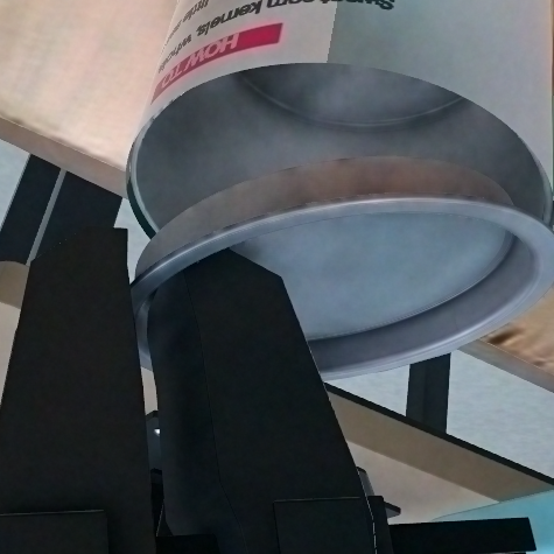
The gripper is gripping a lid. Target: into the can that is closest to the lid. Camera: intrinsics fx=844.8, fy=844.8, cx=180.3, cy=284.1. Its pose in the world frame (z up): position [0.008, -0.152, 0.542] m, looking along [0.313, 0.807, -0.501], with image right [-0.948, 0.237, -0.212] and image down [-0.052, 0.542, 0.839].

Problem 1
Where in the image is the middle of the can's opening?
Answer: (329,209)
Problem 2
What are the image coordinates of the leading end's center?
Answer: (318,261)
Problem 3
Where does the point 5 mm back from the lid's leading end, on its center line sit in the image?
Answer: (324,291)
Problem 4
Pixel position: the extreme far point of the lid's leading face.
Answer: (302,331)
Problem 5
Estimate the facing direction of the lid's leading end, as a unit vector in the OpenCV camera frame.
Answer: [-0.09, -0.90, 0.42]
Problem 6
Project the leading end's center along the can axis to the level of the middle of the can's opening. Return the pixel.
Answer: (327,209)
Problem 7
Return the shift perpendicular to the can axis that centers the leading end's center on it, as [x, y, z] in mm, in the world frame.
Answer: [-0.3, -0.1, 0.0]
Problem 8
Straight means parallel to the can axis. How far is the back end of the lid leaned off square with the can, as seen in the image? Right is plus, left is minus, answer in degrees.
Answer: 17°
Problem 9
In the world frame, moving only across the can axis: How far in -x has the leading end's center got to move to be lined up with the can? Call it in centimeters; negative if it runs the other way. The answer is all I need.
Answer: 0.03
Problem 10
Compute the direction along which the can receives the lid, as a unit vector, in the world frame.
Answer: [0.00, 0.00, -1.00]
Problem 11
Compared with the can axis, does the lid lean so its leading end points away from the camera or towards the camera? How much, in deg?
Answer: 7° towards
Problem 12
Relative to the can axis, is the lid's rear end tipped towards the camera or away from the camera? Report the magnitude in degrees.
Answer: 7° away
